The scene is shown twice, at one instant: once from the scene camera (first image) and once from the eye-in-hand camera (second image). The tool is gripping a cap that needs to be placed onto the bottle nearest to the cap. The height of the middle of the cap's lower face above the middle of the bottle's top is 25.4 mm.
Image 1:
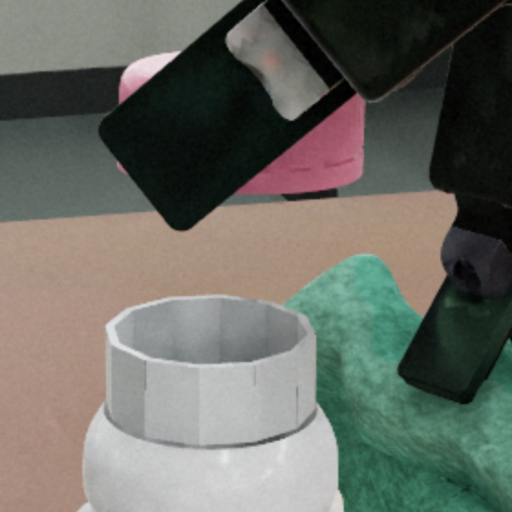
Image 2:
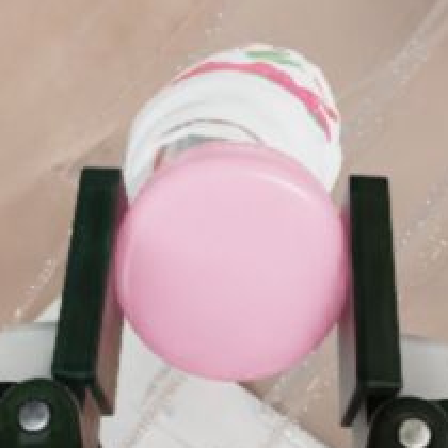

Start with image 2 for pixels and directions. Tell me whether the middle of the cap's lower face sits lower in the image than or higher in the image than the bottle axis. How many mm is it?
3 mm lower

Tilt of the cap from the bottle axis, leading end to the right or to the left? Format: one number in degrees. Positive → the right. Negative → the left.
-4.4

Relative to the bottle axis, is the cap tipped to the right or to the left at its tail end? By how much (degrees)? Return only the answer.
4.4° right

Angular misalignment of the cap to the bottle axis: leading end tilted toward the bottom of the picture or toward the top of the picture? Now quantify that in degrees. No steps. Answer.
0.7° up

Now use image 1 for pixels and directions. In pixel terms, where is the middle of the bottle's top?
(210, 329)

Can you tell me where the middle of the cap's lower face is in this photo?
(239, 166)

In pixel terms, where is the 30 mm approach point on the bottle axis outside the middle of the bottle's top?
(210, 153)

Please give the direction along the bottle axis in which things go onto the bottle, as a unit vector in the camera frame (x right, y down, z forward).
[0.01, 0.96, 0.28]

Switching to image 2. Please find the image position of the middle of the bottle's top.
(201, 208)

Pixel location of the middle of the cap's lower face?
(232, 249)

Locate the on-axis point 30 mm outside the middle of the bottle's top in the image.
(179, 241)

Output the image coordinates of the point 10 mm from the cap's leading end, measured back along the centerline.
(231, 264)

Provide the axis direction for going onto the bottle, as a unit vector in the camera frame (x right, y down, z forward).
[0.11, -0.24, 0.96]

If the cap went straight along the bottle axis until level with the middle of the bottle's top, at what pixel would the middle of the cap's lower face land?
(244, 220)

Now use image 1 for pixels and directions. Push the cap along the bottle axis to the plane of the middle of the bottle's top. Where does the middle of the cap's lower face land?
(239, 312)

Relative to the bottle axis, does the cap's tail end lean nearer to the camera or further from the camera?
further

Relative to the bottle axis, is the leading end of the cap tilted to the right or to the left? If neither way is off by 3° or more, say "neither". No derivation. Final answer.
neither

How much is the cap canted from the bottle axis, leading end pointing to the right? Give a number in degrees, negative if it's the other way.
-1.8
